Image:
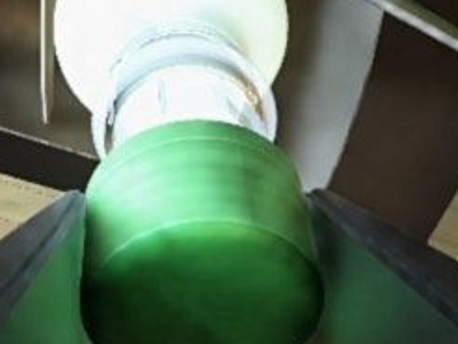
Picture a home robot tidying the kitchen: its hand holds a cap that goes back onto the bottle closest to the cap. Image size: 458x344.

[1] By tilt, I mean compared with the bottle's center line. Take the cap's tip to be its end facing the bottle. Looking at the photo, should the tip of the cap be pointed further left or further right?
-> It should be pointed further left.
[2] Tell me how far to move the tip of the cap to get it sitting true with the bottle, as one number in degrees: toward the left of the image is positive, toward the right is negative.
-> 2°
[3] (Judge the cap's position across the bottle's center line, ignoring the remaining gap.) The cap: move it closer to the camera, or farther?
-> Closer
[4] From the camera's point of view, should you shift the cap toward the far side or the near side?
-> The near side
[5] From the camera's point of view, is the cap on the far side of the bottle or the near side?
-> The far side
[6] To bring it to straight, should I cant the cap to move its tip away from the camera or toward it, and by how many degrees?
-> Tip away from the camera, 9°
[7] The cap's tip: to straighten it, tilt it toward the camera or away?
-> Away, by 9°.
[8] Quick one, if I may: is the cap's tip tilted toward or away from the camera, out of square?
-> Toward
